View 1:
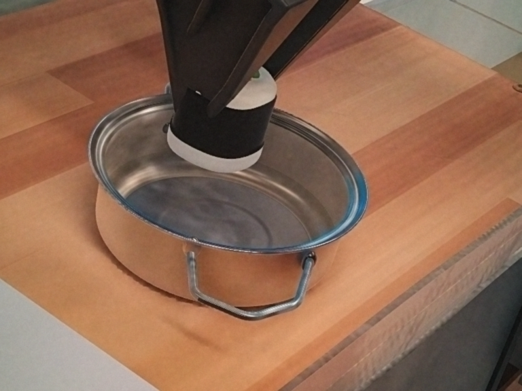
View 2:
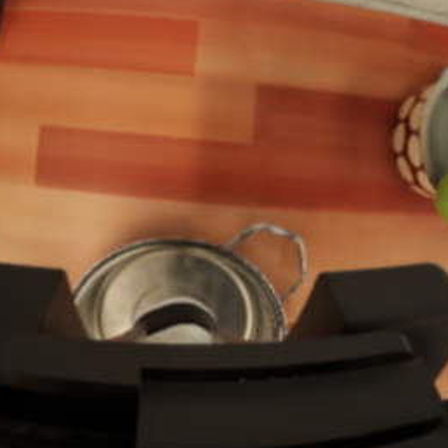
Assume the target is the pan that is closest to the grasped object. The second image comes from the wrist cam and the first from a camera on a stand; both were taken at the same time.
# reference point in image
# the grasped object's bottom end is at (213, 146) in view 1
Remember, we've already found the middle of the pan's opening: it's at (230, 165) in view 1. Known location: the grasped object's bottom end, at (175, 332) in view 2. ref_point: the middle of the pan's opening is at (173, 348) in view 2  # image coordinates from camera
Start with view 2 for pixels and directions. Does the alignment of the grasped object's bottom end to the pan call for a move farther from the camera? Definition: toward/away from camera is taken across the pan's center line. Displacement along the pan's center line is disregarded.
yes

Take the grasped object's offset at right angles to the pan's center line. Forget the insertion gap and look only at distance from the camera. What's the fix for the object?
Move it away from the camera.

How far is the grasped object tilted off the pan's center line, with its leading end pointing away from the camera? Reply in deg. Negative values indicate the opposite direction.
-3
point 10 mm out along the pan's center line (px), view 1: (236, 141)
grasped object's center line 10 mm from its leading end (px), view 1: (219, 122)
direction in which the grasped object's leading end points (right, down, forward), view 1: [-0.25, 0.80, 0.54]
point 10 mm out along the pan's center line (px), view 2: (173, 358)
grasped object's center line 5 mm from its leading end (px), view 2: (175, 338)
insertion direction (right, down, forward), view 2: [0.00, 0.05, 1.00]
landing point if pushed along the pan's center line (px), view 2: (175, 329)
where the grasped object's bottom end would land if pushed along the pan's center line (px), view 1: (211, 153)
